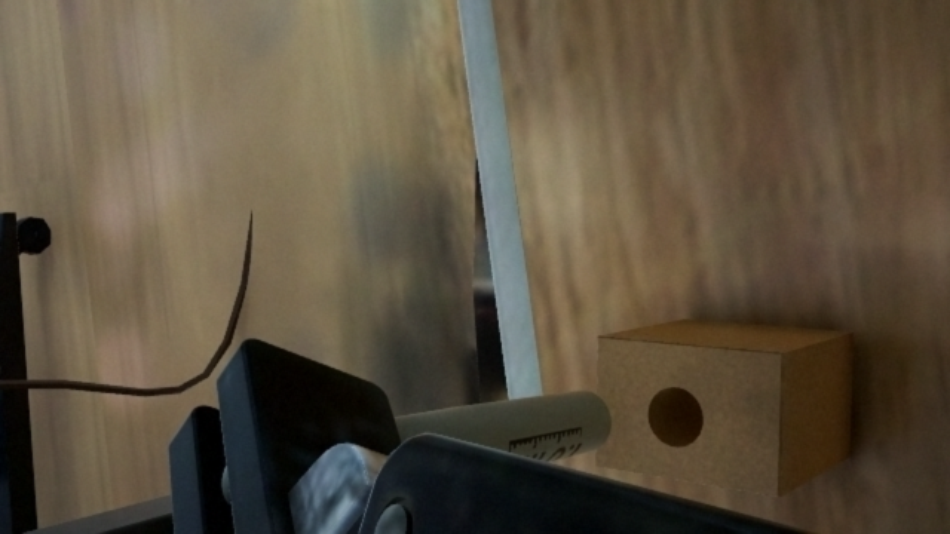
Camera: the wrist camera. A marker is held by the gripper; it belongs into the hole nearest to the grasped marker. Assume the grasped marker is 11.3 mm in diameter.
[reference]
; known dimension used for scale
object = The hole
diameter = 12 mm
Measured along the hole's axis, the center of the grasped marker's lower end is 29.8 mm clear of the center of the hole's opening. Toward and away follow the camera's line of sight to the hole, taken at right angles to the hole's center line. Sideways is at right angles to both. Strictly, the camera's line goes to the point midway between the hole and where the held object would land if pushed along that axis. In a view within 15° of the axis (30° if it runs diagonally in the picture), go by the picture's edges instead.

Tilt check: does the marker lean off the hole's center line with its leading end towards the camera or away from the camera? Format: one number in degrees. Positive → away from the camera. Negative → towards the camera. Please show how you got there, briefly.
Leading end at (583, 421)
30 mm back along its center line: (498, 436)
If it were straight, that would be at (488, 450)
The difference has a component of 13.3 px towards the camera
At about 5.12 px/mm, that's 13.3 / 5.12 = 2.6 mm
Its tail end leans asin(2.6 / 30) = 5° that way, so its leading end points away from the camera
=> 5

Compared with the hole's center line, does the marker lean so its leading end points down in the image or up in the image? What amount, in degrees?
down, 3 deg

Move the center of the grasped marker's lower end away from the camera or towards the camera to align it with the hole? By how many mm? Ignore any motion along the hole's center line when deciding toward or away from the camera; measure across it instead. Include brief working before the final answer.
Leading end at (583, 421), hole at (675, 417)
Gap along the axis ≈ 29.8 mm
Pushed straight in, it lands at (658, 398)
Its miss has a component of 9.5 px away from the camera
Scale that way ≈ 4.47 px/mm
Offset = 9.5 / 4.47 = 2.1 mm
=> towards, 2.1 mm

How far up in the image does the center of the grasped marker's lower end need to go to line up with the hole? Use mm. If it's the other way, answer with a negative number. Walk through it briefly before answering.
Leading end at (583, 421), hole at (675, 417)
Gap along the axis ≈ 29.8 mm
Pushed straight in, it lands at (658, 398)
Its miss has a component of 23.4 px up in the image
Scale that way ≈ 5.08 px/mm
Offset = 23.4 / 5.08 = 4.6 mm
=> -4.6

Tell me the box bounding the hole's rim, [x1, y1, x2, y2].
[648, 387, 703, 447]

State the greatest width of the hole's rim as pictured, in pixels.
61 px

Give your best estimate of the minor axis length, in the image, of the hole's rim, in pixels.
54 px

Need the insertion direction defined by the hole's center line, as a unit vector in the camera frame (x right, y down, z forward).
[0.58, -0.05, 0.81]

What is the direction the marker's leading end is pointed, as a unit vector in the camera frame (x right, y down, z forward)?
[0.53, 0.03, 0.85]
